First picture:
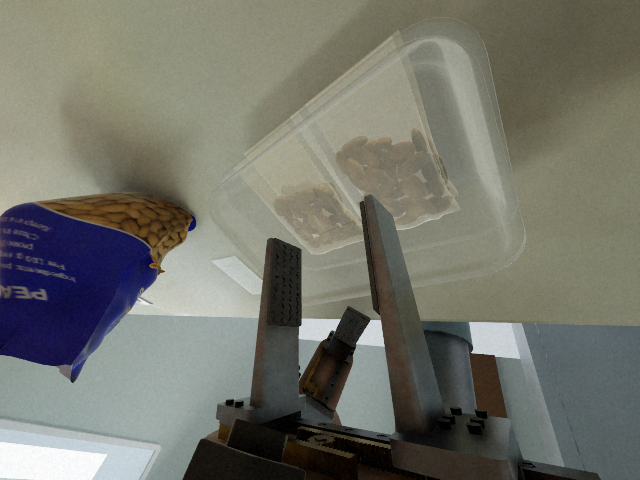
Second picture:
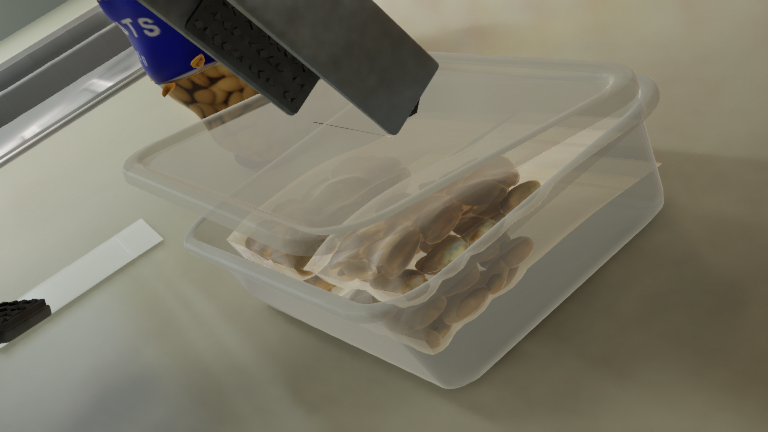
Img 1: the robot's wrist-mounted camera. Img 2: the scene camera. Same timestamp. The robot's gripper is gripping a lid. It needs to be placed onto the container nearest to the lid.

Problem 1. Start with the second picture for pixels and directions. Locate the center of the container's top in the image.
[386, 168]
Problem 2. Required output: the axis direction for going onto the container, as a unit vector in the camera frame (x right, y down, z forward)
[0.47, 0.80, 0.37]
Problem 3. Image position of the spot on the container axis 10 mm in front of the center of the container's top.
[372, 143]
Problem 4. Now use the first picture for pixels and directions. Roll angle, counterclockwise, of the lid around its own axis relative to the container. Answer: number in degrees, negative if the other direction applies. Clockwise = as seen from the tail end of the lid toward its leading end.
0
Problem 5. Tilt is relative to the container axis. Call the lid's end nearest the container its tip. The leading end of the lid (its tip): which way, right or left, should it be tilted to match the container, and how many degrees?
Left, 5°
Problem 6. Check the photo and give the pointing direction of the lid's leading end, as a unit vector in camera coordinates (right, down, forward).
[0.31, -0.60, 0.74]
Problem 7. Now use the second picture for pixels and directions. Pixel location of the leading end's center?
[351, 133]
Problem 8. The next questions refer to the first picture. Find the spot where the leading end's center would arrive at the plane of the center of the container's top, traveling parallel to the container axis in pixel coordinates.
[341, 210]
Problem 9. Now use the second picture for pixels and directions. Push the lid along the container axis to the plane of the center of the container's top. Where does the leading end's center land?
[374, 172]
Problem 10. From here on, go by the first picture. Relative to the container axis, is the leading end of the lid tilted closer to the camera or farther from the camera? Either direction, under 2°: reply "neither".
Farther
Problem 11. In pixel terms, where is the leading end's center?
[336, 226]
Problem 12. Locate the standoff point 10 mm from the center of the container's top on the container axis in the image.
[340, 215]
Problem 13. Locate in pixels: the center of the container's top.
[343, 204]
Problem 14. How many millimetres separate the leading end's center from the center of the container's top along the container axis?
16 mm
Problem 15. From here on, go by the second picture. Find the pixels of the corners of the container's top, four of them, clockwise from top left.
[165, 239], [388, 75], [690, 69], [383, 331]
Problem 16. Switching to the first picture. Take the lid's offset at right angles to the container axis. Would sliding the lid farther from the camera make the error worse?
Yes
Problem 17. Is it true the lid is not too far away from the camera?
No
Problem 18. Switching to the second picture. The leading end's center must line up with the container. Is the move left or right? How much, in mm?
4 mm right
